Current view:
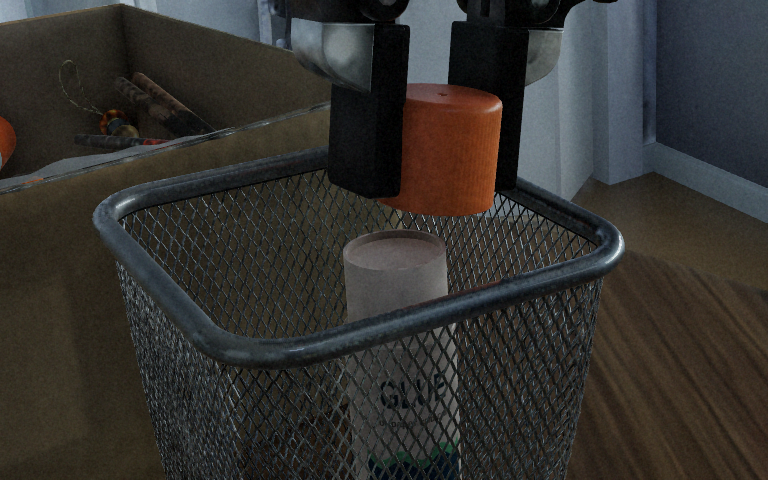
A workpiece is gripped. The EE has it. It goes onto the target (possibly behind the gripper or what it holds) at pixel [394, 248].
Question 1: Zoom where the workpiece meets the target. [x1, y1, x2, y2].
[290, 10, 620, 340]
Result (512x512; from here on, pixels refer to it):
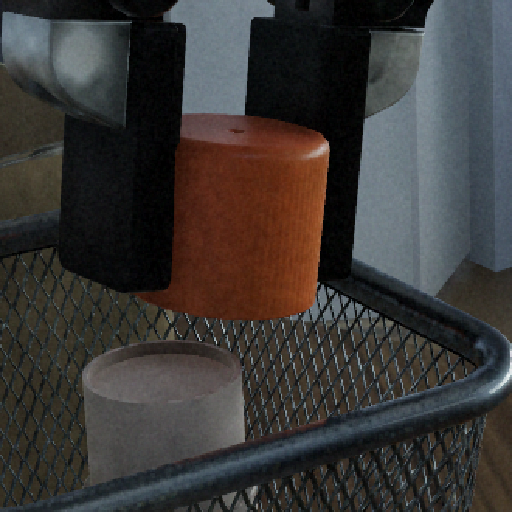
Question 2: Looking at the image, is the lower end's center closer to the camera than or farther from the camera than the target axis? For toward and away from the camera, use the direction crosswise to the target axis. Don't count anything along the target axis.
Farther
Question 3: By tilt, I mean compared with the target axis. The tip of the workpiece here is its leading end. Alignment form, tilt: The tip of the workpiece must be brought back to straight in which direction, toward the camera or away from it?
The tip must be brought back 5° away from the camera.
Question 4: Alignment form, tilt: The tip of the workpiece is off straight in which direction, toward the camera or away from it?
The tip is off straight by 5° toward the camera.
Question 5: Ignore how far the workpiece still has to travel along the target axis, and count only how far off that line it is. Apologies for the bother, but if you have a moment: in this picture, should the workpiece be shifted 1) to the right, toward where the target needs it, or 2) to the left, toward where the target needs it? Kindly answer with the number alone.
2
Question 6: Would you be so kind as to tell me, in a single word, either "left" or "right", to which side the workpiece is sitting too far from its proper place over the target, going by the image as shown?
right
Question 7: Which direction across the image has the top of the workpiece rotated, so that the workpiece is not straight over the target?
Right
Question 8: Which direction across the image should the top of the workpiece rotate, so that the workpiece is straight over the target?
Left
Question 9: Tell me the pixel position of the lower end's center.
[221, 292]
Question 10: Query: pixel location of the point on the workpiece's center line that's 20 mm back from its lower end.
[233, 160]
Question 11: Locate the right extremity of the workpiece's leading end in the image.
[314, 299]
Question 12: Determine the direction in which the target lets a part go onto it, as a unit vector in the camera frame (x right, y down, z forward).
[0.06, 0.92, 0.40]
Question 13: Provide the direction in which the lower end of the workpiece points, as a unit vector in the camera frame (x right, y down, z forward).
[-0.07, 0.95, 0.31]
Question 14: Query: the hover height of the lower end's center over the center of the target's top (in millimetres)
11.1 mm
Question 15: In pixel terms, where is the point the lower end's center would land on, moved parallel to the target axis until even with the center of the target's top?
[224, 361]
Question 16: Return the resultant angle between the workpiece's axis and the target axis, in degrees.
9 degrees
